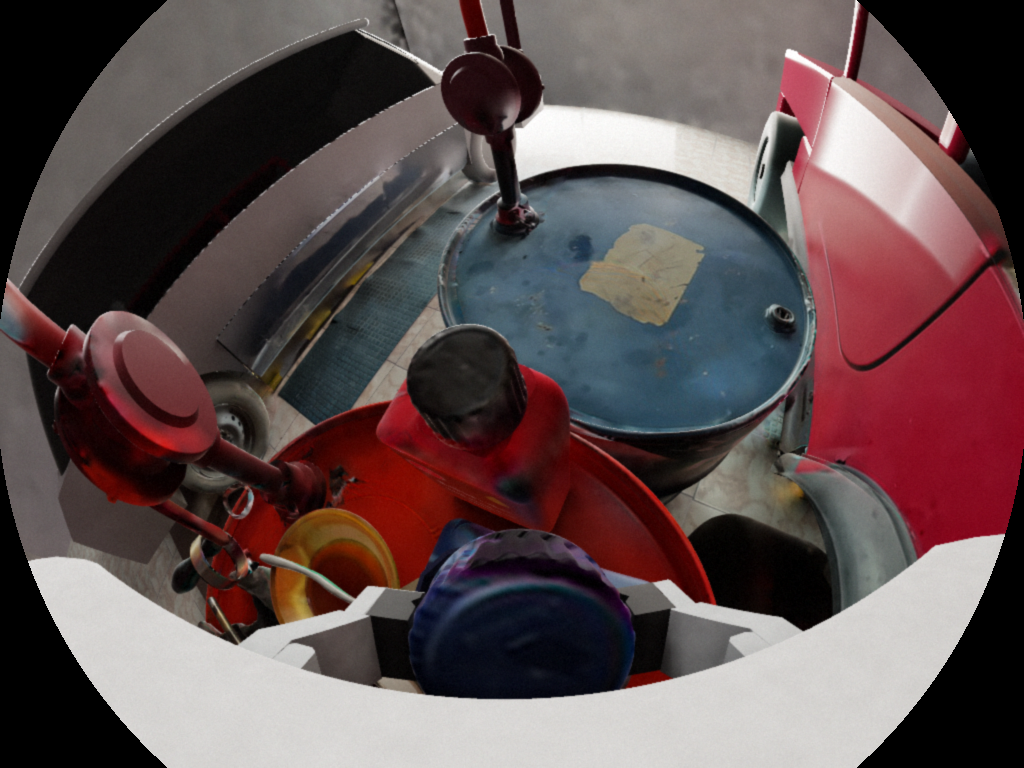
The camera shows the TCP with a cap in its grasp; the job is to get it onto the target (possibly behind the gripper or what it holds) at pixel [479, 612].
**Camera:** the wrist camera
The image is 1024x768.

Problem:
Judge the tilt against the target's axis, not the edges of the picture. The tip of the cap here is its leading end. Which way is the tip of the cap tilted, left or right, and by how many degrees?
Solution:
Left, 9 degrees
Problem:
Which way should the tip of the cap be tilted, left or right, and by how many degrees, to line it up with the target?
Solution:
Right, 9 degrees
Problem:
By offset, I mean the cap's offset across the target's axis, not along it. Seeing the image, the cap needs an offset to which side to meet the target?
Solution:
The left
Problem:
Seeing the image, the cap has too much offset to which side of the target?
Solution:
The right
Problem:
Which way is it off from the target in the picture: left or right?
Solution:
Right
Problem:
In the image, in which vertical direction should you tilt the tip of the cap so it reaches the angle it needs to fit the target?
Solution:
Down
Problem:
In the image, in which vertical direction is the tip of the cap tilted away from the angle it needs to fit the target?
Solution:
Up
